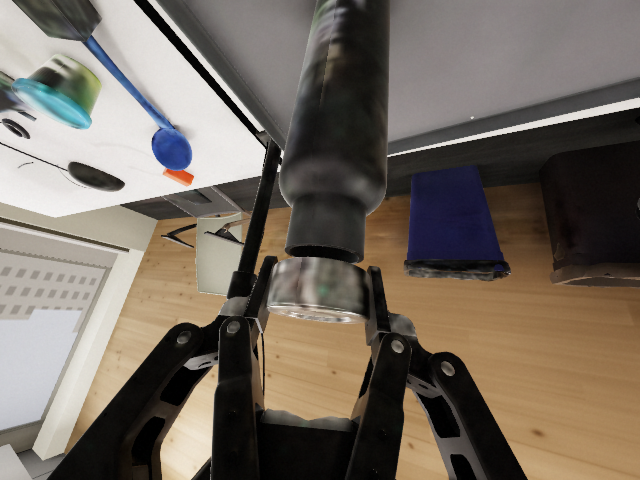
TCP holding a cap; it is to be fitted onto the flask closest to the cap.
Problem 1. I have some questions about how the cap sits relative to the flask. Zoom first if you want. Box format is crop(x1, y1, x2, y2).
crop(240, 210, 390, 360)
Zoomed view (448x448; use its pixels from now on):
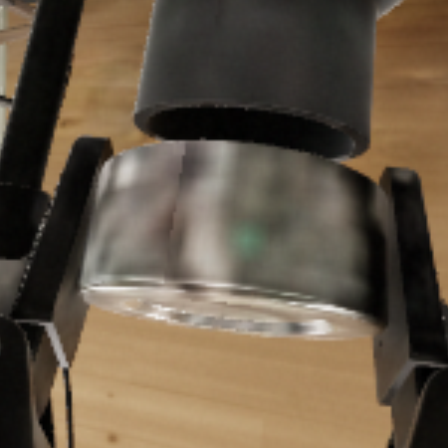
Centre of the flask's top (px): (249, 138)
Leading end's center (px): (243, 194)
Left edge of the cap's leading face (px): (103, 178)
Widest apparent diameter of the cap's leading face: 288 px
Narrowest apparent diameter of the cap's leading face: 89 px
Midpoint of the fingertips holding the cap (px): (244, 164)
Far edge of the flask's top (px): (247, 162)
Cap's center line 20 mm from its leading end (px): (232, 298)
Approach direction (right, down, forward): [0.12, -0.94, 0.32]
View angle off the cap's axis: 73°
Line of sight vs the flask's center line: 76°
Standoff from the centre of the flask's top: 11.4 mm
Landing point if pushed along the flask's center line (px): (249, 138)
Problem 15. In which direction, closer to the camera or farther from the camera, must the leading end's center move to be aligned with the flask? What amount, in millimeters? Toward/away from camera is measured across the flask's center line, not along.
Hard to tell from this view: probably between 5.0 mm closer and 6.0 mm farther. I'd look again from closer, or from another side.
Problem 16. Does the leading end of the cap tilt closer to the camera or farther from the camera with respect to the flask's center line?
Farther
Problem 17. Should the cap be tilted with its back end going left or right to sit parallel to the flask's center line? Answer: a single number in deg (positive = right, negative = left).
-1
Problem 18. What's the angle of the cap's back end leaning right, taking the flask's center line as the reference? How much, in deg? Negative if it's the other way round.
1
